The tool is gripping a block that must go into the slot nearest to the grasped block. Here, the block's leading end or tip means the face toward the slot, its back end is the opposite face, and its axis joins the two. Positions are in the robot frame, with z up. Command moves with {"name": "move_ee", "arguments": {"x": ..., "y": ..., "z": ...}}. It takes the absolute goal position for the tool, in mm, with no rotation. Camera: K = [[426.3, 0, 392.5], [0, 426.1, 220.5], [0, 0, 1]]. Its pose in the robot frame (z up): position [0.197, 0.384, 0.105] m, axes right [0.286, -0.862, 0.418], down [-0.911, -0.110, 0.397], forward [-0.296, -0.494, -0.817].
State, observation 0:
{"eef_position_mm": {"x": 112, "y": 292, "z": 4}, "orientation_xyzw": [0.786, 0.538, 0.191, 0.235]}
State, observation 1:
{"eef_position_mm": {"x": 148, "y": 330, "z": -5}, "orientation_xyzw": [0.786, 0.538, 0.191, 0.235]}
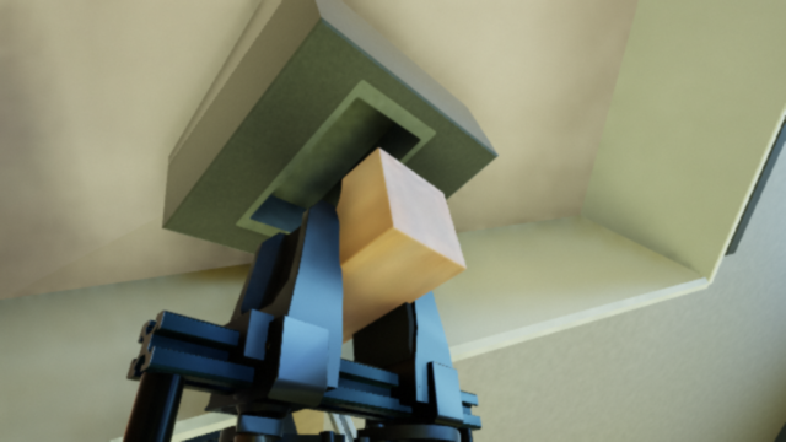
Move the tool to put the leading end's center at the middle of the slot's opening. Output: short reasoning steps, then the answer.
Now at {"x": 148, "y": 330, "z": -5}
Move by {"x": 9, "y": 0, "z": -20}
x: 148 + 9 = 157
y: 330 + 0 = 330
z: -5 - 20 = -25
Answer: {"name": "move_ee", "arguments": {"x": 157, "y": 330, "z": -25}}
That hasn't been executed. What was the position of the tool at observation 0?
{"x": 112, "y": 292, "z": 4}
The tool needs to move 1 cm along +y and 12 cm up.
{"name": "move_ee", "arguments": {"x": 148, "y": 340, "z": 115}}
